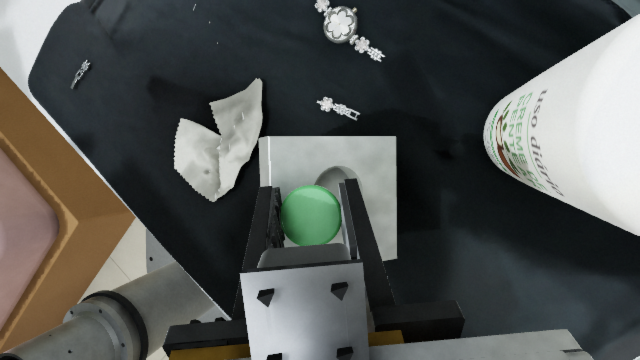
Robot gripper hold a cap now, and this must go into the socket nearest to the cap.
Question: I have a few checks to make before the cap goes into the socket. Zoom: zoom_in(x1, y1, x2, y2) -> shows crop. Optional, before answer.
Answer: zoom_in(180, 110, 420, 350)
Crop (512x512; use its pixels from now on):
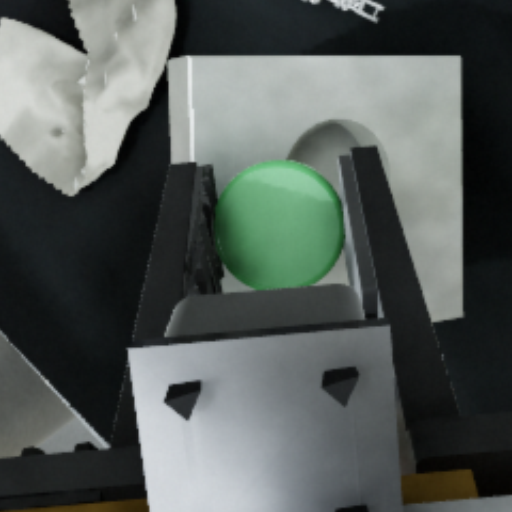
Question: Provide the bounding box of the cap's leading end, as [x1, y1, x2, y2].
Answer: [223, 160, 341, 278]
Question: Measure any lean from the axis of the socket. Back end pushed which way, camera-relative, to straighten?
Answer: Away from the camera.
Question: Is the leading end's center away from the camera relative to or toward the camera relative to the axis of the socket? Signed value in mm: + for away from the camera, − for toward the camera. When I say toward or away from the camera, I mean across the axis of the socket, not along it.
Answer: -18.4
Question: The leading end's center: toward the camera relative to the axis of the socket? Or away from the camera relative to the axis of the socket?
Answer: Toward
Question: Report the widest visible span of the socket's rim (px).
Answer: 120 px
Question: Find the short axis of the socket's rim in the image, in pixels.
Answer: 106 px
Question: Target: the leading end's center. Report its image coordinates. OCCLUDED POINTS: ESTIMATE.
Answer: x=282, y=219
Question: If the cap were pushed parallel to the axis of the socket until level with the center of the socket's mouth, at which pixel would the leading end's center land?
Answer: x=268, y=213
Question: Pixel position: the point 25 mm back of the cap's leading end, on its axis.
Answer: x=279, y=227
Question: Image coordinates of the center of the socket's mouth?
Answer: x=338, y=178
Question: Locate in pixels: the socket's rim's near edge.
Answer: x=285, y=162
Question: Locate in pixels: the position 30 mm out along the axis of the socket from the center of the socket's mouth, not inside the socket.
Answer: x=390, y=189
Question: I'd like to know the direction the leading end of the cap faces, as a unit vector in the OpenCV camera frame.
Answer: [0.01, 0.02, 1.00]
